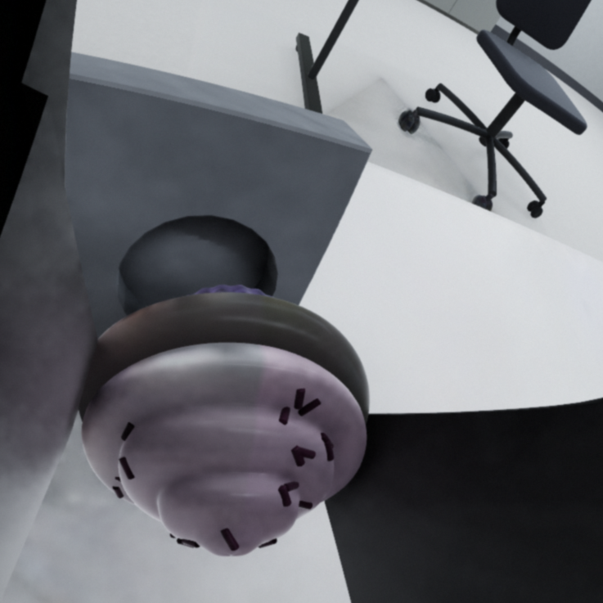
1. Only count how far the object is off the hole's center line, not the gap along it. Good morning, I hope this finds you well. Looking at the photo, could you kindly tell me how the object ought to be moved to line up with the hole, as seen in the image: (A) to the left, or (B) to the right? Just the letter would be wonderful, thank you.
A

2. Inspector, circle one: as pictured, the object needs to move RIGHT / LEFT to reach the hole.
Left

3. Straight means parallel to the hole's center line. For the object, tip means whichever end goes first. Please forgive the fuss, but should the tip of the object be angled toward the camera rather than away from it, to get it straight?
Yes

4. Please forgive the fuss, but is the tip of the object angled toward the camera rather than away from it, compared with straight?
No

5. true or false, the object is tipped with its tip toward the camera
false

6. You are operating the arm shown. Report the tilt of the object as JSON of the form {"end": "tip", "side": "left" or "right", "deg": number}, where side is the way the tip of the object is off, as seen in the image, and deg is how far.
{"end": "tip", "side": "right", "deg": 5.7}
